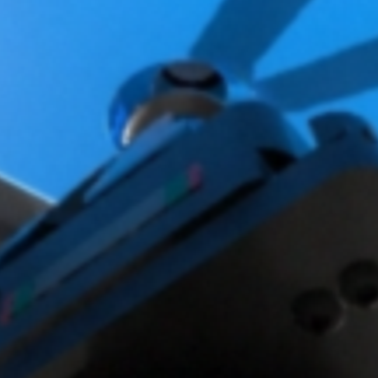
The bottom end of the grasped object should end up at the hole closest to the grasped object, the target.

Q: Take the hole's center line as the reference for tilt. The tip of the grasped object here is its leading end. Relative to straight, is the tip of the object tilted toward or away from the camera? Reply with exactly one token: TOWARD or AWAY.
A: AWAY
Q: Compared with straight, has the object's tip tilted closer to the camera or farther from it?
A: Farther from the camera.
